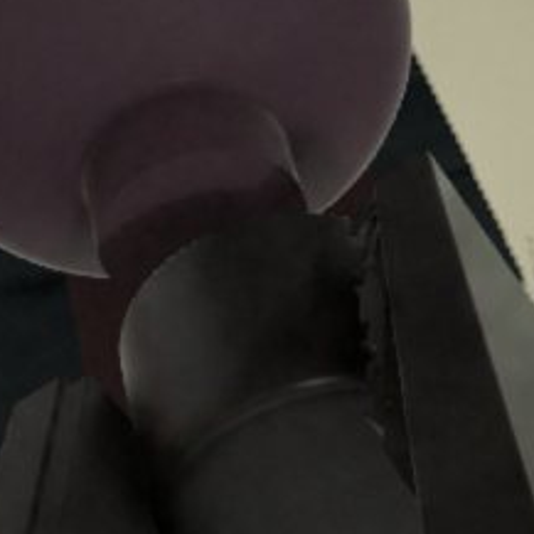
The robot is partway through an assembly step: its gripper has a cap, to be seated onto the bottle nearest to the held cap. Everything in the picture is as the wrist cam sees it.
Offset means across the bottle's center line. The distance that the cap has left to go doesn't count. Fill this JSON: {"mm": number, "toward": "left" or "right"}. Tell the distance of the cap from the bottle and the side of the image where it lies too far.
{"mm": 4.7, "toward": "right"}

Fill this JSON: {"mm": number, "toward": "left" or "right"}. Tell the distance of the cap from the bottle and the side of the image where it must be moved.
{"mm": 4.7, "toward": "left"}

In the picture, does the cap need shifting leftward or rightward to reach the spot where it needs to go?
It needs shifting leftward.

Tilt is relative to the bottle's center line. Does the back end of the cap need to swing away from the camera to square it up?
Yes

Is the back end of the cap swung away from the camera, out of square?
No

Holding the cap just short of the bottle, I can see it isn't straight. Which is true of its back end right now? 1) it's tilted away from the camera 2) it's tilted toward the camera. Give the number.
2

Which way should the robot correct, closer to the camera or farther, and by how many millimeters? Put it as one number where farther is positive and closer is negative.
+5.9 mm

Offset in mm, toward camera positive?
5.9 mm
